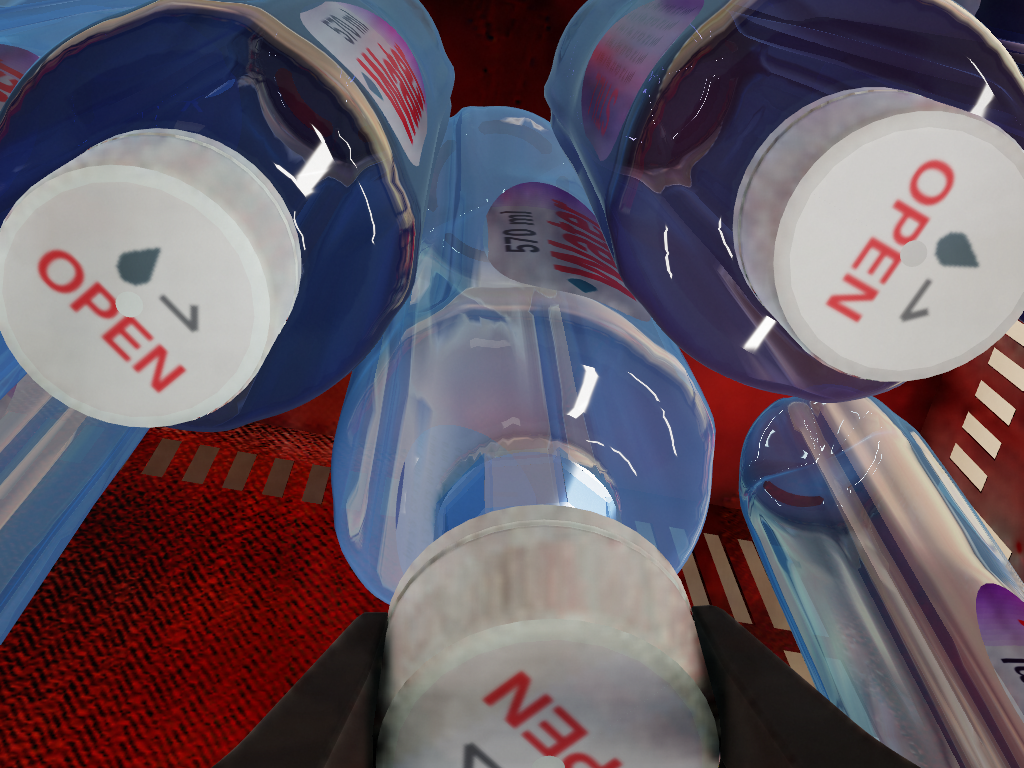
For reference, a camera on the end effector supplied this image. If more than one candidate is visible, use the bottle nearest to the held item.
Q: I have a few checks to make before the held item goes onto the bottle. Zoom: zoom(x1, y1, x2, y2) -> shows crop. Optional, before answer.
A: zoom(340, 198, 910, 768)
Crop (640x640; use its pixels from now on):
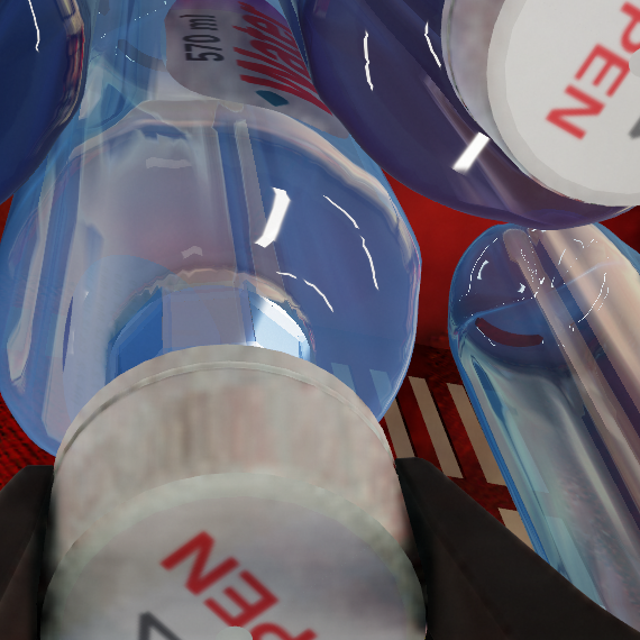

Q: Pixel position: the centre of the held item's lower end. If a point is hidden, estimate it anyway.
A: [223, 493]

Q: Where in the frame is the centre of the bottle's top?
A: [216, 440]

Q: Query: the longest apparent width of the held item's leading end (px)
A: 343 px

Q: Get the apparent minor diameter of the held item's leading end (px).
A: 287 px

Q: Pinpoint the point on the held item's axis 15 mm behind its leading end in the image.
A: [231, 601]

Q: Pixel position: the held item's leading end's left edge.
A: [52, 507]

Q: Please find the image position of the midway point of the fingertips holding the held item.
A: [224, 514]

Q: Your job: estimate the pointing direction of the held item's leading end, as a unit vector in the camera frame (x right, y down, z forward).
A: [-0.02, -0.38, 0.92]

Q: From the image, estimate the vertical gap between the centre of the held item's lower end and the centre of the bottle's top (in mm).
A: 23.7 mm

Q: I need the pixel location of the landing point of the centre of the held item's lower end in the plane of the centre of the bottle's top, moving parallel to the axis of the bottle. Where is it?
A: [212, 366]

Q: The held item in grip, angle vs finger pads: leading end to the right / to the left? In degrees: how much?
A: Left, 1°

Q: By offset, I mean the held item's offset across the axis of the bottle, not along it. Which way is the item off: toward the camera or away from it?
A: Toward the camera, 9.6 mm.

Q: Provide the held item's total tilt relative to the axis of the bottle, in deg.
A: 1°
